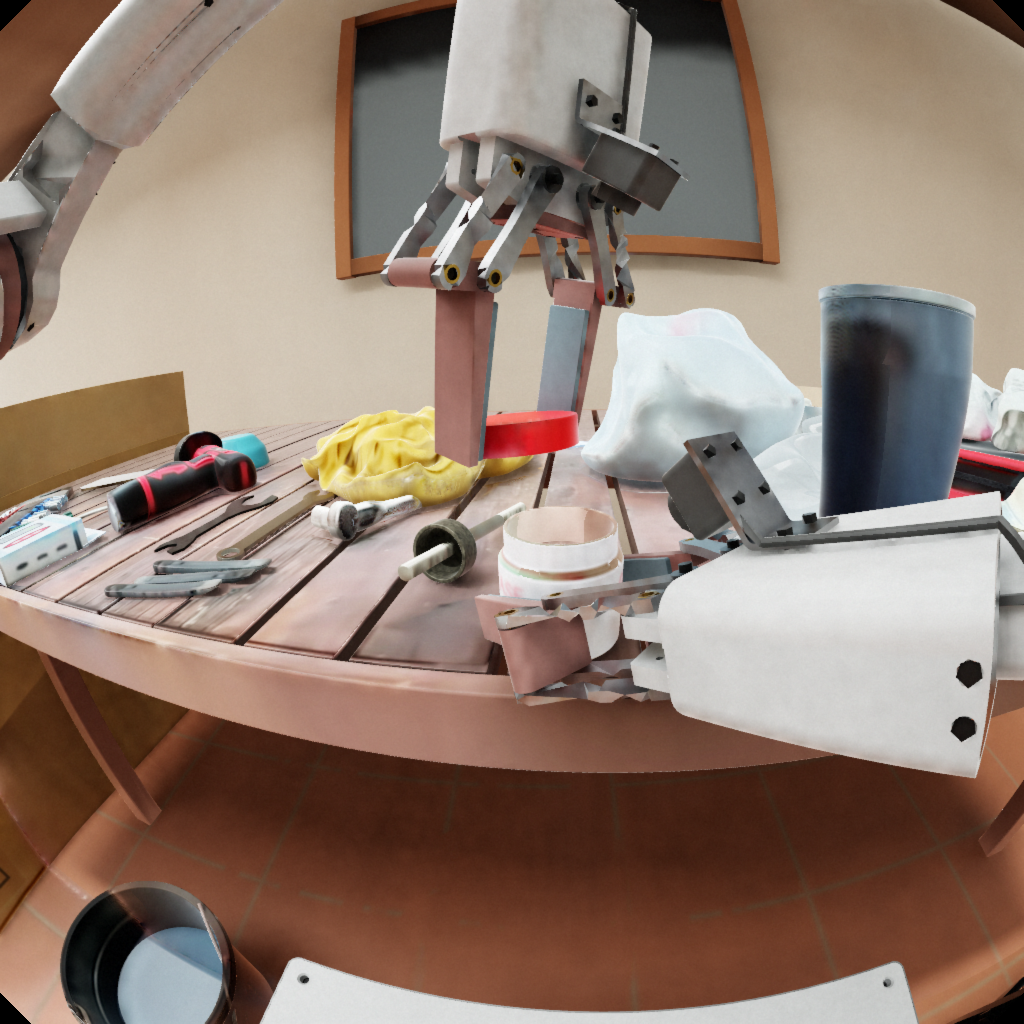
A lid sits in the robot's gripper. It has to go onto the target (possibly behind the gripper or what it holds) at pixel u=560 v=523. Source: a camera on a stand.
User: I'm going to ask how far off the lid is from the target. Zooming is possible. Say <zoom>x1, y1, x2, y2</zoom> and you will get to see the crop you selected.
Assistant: <zoom>350, 290, 710, 650</zoom>
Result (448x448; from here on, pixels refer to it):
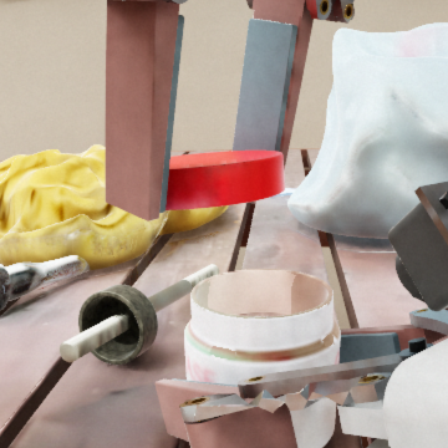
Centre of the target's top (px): x=261, y=290
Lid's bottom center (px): x=204, y=195
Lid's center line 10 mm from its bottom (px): x=201, y=166
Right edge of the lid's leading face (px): x=285, y=188
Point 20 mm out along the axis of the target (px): x=261, y=236
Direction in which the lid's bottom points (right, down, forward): [0.09, 0.96, 0.27]
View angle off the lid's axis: 81.8°
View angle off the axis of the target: 69.7°
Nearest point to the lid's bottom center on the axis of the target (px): x=260, y=194
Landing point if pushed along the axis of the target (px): x=208, y=289

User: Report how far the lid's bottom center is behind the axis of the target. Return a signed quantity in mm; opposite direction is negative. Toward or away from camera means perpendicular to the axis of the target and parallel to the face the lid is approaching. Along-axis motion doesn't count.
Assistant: 2.8

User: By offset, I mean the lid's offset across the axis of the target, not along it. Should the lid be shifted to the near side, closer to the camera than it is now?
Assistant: Yes

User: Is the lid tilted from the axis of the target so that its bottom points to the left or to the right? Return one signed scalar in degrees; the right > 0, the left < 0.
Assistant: 2.9

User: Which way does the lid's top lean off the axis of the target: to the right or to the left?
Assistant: Left

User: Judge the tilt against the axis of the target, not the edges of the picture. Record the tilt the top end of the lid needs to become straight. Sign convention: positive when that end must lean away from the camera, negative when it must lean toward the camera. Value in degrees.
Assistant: -2.7°

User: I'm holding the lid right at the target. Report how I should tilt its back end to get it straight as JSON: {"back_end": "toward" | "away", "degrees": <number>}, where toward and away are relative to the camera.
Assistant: {"back_end": "toward", "degrees": 2.7}
